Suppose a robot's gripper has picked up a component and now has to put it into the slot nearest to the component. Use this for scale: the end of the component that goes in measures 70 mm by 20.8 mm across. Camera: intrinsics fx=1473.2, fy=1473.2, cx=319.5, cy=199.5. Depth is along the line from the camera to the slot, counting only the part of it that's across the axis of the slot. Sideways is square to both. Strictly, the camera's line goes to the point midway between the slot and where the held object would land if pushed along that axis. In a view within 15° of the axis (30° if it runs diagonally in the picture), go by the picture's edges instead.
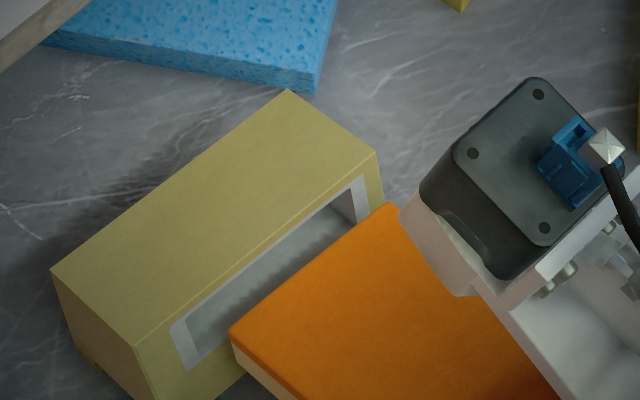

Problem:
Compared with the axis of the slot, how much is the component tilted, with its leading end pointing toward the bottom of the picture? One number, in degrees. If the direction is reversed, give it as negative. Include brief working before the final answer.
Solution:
Leading end at (311,278)
50 mm back along its center line: (419,369)
If it were straight, that would be at (420,366)
The difference has a component of 3.5 px toward the bottom of the picture
At about 3.28 px/mm, that's 3.5 / 3.28 = 1.1 mm
Its rear end leans asin(1.1 / 50) = 1° that way, so its leading end points toward the top of the picture
So: -1

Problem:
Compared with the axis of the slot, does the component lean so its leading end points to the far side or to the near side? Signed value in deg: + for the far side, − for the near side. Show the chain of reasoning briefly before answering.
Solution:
If it were straight, the component would be seen about 58° from end-on
It's seen about 59° from end-on
Its rear end leans 59 - 58 = 1° to the far side, so its leading end points to the near side
So: -1

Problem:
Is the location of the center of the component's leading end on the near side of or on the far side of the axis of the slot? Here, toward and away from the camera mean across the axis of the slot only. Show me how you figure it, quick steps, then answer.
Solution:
Leading end at (311,278), slot at (275,271)
Gap along the axis ≈ 9.9 mm
Pushed straight in, it lands at (291,262)
Its miss has a component of 7.5 px to the far side
Scale that way ≈ 1.67 px/mm
Offset = 7.5 / 1.67 = 4.5 mm
So: far side

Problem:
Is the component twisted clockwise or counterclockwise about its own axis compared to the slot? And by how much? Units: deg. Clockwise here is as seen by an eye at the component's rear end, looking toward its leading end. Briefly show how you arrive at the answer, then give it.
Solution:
Across its leading end, its midline runs from (229,344) to (389,216)
Matched to the slot, that would run from (229,345) to (389,215)
So it's rolled about 1° clockwise
So: 1° clockwise

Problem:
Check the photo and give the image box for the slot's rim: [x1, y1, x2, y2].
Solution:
[184, 185, 358, 358]

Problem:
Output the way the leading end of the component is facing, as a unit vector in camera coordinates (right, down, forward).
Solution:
[-0.66, -0.53, 0.54]
